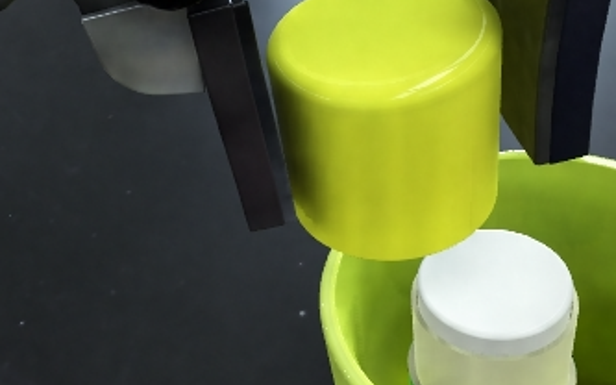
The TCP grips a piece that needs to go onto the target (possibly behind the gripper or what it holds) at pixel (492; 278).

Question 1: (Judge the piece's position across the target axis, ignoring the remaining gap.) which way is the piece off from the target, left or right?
left

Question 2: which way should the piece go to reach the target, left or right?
right
